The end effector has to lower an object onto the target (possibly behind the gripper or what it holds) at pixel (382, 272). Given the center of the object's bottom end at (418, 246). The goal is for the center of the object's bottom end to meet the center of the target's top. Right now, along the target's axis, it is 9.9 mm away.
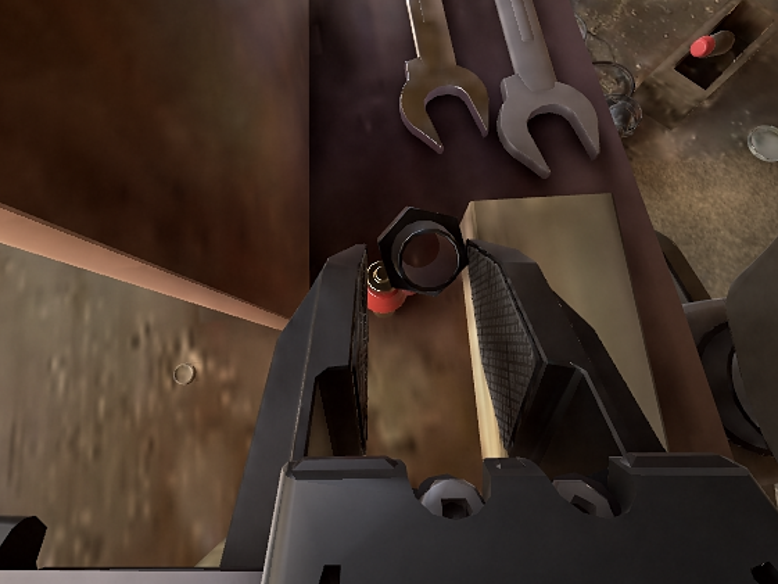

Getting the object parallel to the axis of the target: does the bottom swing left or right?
Right
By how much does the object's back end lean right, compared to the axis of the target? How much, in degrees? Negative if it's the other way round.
3.1
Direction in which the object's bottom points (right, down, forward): [0.02, -0.22, 0.98]
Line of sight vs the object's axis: 8.1°
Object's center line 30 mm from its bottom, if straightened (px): (428, 200)
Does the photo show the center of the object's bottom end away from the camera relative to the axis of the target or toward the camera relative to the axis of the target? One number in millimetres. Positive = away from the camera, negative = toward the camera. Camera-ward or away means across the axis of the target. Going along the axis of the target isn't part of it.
6.4
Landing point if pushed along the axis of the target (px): (416, 257)
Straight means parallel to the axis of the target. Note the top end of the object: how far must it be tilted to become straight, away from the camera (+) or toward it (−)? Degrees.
26.5°
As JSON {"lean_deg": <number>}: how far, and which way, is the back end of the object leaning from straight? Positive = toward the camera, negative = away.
{"lean_deg": 26.5}
